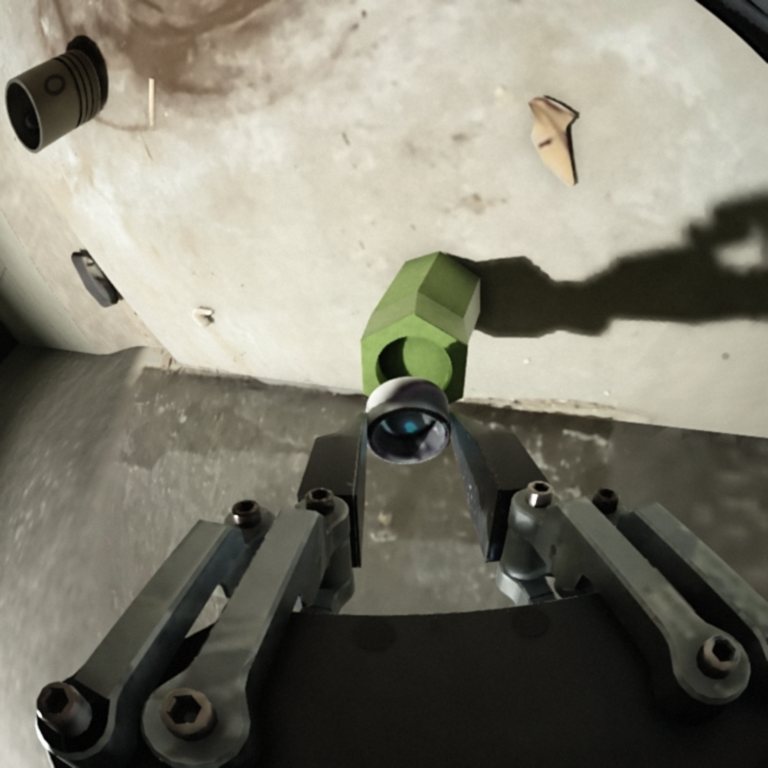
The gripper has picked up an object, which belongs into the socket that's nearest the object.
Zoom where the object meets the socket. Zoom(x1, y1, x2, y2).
zoom(360, 280, 530, 450)
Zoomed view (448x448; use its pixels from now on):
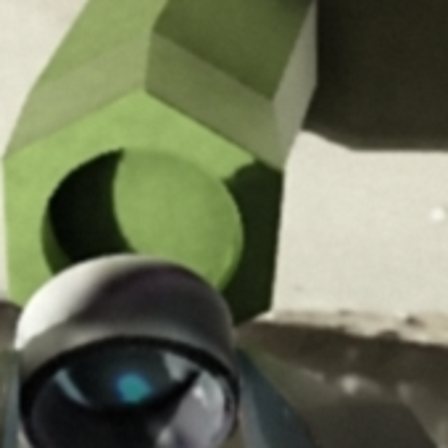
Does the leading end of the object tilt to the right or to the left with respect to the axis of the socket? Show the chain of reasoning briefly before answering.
Leading end at (124, 332)
10 mm back along its center line: (128, 386)
If it were straight, that would be at (119, 375)
The difference has a component of 10.0 px to the right
At about 7.61 px/mm, that's 10.0 / 7.61 = 1.3 mm
Its back end leans asin(1.3 / 10) = 7° that way, so its leading end points to the left
=> Left
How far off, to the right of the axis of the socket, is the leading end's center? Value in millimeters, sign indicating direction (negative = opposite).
-1.0
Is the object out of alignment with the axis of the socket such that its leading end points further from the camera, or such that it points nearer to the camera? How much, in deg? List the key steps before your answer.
If it were straight, the object would be seen about 34° from end-on
It's seen about 45° from end-on
Its back end leans 45 - 34 = 11° further from the camera, so its leading end points nearer to the camera
=> 11 degrees nearer
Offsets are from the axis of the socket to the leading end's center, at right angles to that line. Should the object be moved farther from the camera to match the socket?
No
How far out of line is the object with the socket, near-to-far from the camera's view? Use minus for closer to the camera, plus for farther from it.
+5.1 mm
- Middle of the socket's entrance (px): (141, 239)
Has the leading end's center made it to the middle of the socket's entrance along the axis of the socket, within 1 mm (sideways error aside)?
No
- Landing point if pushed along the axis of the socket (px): (131, 268)
